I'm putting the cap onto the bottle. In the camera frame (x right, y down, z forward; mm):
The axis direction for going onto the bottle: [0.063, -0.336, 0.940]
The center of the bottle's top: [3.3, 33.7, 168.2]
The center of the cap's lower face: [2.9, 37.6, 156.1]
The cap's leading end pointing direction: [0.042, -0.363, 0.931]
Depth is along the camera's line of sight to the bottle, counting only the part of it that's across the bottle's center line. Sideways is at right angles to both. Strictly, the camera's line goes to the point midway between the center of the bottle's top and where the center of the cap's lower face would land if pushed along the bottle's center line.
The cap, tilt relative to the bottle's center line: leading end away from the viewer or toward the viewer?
Toward

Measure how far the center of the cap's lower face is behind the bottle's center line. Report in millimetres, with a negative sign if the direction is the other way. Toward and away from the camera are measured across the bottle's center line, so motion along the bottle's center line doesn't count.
-0.5

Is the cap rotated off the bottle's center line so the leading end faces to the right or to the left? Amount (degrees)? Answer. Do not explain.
1.3° left

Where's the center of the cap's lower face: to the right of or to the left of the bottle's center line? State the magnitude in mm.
0.4 mm right
